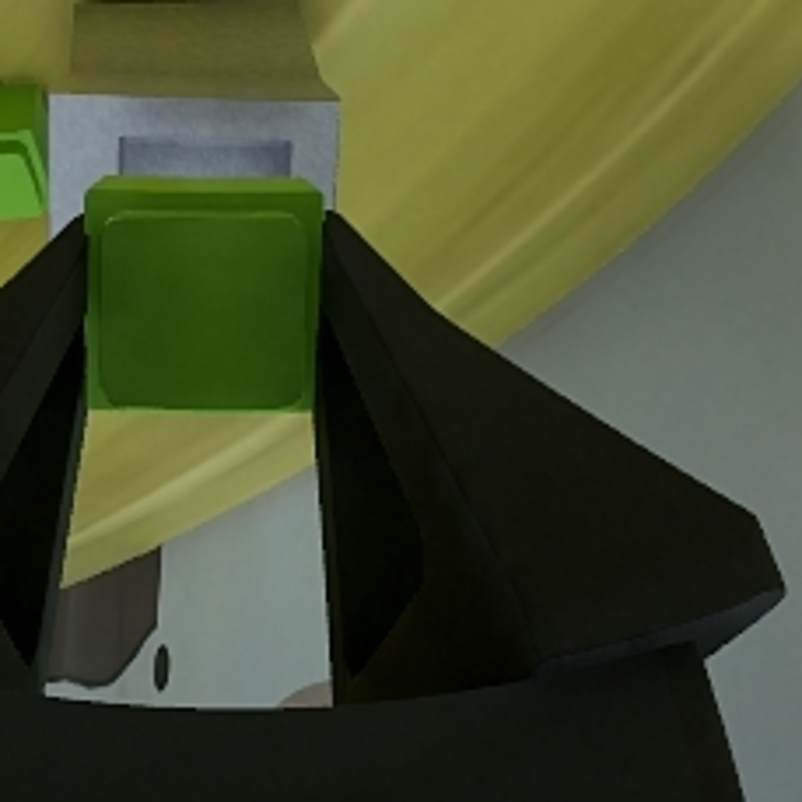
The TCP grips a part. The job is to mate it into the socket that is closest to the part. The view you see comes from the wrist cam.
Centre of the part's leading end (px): (203, 276)
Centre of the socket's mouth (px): (202, 221)
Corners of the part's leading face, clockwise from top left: (101, 174), (306, 176), (301, 368), (101, 366)
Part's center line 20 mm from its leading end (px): (203, 309)
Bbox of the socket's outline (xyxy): [116, 135, 292, 299]
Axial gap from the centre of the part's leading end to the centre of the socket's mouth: 33 mm
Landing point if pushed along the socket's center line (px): (202, 212)
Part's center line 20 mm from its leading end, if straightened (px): (203, 333)

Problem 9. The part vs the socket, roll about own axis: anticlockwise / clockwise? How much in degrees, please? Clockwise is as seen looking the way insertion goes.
Anticlockwise, 1°

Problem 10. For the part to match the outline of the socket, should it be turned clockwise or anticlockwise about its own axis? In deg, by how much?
Clockwise, 1°

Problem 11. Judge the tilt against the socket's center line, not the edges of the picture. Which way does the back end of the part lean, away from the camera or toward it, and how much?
Toward the camera, 10 degrees.

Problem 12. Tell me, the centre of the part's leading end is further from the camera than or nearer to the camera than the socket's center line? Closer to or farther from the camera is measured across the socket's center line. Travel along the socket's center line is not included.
Nearer
